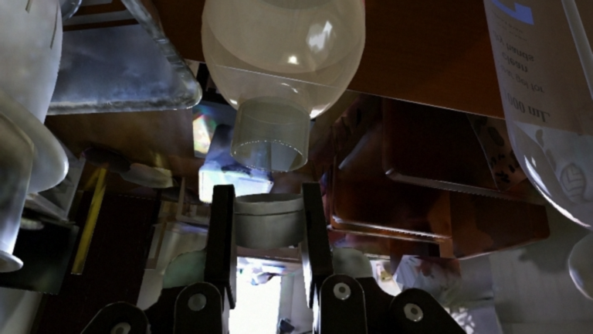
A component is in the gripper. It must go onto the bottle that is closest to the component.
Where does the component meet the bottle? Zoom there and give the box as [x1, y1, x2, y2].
[140, 130, 330, 320]
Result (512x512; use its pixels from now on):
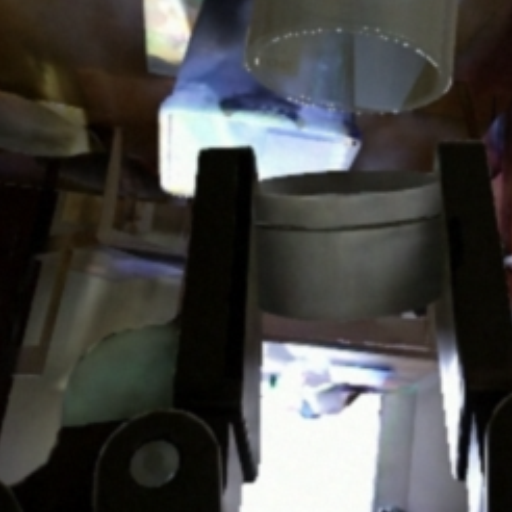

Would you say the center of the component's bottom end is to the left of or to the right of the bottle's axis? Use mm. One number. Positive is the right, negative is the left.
1.1

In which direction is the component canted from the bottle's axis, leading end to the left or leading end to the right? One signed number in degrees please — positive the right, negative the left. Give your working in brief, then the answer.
Leading end at [344, 181]
10 mm back along its center line: [347, 256]
If it were straight, that would be at [336, 255]
The difference has a component of 12.0 px to the right
At about 7.73 px/mm, that's 12.0 / 7.73 = 1.6 mm
Its tail end leans asin(1.6 / 10) = 9° that way, so its leading end points to the left
Answer: -9

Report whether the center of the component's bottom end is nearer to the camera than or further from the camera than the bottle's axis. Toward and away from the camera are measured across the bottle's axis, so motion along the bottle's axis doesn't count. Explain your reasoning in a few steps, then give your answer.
Leading end at [344, 181], bottle at [348, 74]
Gap along the axis ≈ 10.4 mm
Pushed straight on, it lands at [353, 108]
Its miss has a component of 33.8 px further from the camera
Scale that way ≈ 3.08 px/mm
Offset = 33.8 / 3.08 = 11.0 mm
Answer: further

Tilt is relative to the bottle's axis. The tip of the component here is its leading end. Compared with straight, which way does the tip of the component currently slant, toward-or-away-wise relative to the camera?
Toward the camera

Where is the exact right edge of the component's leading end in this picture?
[445, 177]

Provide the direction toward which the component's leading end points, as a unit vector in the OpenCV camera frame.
[-0.04, -1.00, -0.05]
